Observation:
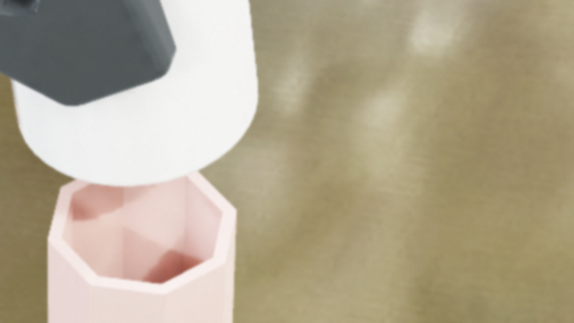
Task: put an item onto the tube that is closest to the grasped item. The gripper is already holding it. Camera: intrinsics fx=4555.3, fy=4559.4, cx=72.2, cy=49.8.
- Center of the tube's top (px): [142, 225]
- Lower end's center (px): [137, 106]
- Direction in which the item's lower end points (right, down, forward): [0.11, 0.75, 0.66]
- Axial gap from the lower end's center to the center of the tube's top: 12.5 mm
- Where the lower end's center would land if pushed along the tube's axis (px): [136, 187]
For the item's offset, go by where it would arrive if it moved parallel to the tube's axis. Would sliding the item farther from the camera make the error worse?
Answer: Yes
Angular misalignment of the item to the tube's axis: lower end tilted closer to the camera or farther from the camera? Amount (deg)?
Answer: 3° closer
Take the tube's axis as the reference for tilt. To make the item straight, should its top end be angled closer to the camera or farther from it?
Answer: It should be angled closer to the camera.
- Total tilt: 7°
